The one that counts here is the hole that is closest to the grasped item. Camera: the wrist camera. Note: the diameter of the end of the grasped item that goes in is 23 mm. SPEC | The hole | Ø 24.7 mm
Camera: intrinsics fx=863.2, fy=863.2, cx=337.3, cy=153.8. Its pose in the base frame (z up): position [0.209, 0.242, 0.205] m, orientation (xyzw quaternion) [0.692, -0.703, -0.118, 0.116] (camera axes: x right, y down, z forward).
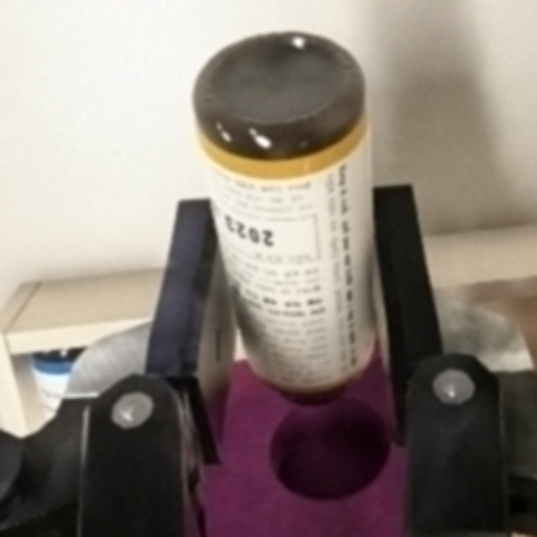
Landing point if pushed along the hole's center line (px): (329, 446)
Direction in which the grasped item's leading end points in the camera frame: [0.05, 0.71, 0.70]
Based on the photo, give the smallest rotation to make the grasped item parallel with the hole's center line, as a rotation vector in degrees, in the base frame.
[-2, 10, 4]
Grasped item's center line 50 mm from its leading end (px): (290, 183)
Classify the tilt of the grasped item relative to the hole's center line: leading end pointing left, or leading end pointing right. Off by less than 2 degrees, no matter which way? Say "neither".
Left
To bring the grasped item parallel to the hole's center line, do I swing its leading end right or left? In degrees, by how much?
Right, 2.4 degrees
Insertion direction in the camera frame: [0.12, 0.82, 0.56]
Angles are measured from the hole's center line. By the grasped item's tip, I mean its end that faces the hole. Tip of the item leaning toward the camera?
No
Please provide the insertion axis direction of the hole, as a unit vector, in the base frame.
[-0.96, -0.11, -0.27]
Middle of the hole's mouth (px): (329, 445)
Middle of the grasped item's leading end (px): (313, 367)
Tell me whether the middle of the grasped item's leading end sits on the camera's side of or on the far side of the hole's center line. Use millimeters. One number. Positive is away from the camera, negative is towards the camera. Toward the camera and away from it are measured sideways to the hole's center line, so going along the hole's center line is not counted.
-0.1
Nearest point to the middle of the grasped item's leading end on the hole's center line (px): (313, 367)
